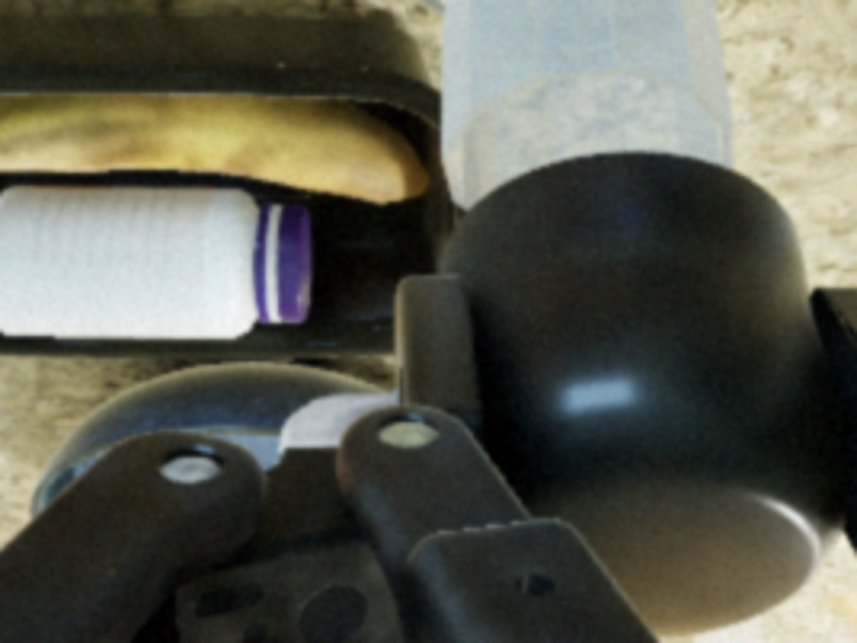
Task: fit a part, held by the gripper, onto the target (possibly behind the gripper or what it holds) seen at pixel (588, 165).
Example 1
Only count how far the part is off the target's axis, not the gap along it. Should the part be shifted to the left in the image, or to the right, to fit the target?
It should be shifted to the left.

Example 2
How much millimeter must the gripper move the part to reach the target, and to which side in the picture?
3 mm to the left

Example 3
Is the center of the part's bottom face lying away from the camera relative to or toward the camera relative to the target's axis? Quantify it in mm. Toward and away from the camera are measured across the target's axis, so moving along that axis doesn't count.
0 mm

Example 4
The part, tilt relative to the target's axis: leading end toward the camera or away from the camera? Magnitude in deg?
4 degrees away

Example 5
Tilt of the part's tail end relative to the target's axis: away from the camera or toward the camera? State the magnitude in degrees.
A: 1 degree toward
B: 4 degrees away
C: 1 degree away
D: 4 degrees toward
D

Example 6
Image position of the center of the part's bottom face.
[618, 273]

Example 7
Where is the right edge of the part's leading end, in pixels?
[801, 260]

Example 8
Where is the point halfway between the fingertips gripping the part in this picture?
[625, 350]

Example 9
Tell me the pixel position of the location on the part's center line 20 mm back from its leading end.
[630, 405]

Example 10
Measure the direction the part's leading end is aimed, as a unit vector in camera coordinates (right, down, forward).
[0.02, -0.74, 0.67]

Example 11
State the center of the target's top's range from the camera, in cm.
19.2 cm

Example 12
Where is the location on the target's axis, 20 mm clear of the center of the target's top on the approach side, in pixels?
[597, 287]

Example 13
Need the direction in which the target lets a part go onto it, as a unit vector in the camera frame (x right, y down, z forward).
[0.02, -0.79, 0.62]

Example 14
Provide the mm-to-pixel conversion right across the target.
7.3

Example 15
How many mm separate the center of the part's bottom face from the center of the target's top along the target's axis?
18 mm

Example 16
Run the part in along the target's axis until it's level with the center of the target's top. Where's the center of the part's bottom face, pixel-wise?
[609, 163]
